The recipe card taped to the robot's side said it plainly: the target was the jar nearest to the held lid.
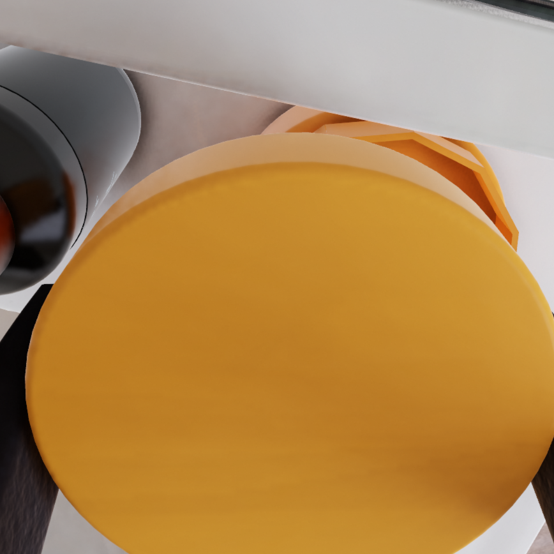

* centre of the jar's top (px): (373, 279)
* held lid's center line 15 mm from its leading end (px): (297, 425)
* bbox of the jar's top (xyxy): [228, 132, 516, 395]
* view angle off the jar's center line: 28°
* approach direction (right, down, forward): [-0.04, -0.53, 0.85]
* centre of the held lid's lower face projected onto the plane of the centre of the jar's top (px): (289, 249)
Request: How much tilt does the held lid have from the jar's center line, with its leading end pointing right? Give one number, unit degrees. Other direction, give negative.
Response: 0
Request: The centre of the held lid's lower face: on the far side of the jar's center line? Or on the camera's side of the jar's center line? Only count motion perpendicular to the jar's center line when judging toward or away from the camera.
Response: camera's side
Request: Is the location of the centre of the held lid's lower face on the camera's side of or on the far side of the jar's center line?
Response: camera's side
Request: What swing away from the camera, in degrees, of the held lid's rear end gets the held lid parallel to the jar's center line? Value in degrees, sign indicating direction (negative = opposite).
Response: 1
